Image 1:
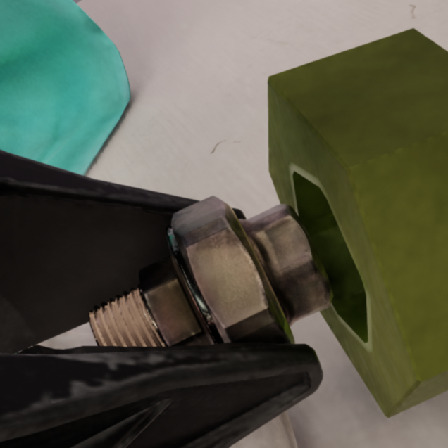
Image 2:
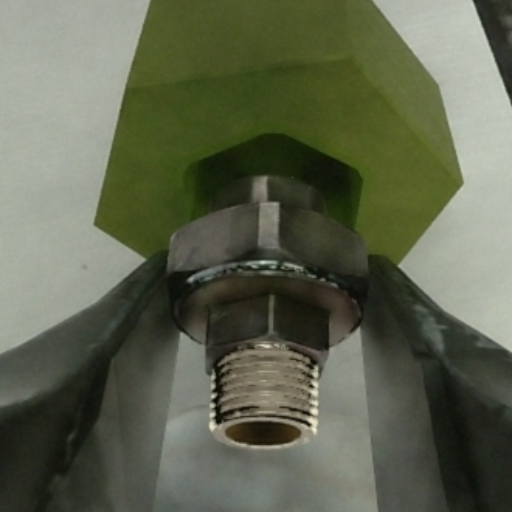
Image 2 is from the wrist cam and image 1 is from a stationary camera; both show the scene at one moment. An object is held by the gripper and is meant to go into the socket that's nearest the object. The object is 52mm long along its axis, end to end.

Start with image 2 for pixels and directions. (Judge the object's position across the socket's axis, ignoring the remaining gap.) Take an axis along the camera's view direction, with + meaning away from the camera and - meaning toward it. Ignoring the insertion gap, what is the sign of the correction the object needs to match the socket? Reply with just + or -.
+
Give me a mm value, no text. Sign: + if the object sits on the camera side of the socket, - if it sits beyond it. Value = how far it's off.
4.0
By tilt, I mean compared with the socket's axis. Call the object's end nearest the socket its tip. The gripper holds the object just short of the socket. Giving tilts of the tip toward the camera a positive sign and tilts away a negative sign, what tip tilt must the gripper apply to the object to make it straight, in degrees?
-6°
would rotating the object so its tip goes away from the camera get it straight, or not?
yes
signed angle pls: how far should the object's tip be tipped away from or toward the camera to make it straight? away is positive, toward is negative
+6°
